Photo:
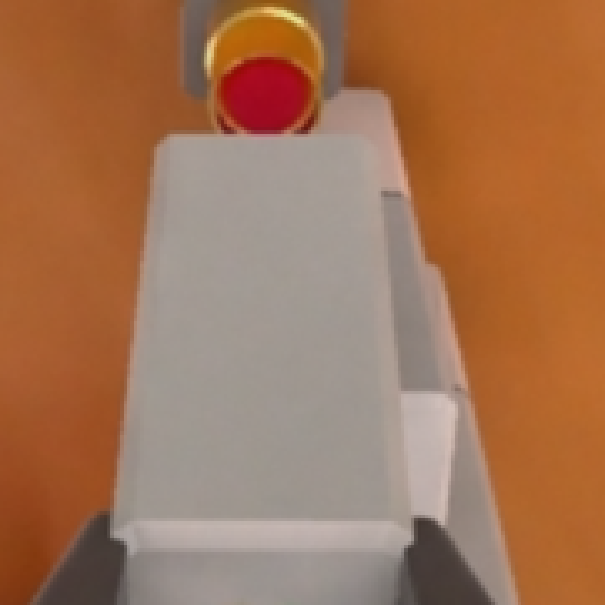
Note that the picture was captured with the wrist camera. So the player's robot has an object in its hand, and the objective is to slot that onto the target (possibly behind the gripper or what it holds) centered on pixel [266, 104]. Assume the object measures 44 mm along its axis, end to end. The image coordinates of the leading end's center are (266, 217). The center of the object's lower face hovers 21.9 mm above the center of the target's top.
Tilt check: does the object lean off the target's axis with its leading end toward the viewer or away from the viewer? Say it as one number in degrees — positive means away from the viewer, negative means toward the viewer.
-12
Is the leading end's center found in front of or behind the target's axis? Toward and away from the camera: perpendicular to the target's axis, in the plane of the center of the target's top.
Behind
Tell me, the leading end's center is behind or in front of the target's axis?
Behind
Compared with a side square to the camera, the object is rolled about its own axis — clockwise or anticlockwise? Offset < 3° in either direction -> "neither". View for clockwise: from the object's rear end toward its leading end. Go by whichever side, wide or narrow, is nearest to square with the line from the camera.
neither
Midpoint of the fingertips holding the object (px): (263, 576)
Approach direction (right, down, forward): [-0.02, -0.33, 0.94]
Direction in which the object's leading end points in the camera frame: [0.00, -0.52, 0.85]
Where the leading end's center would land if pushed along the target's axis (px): (264, 119)
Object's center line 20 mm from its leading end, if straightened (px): (268, 336)
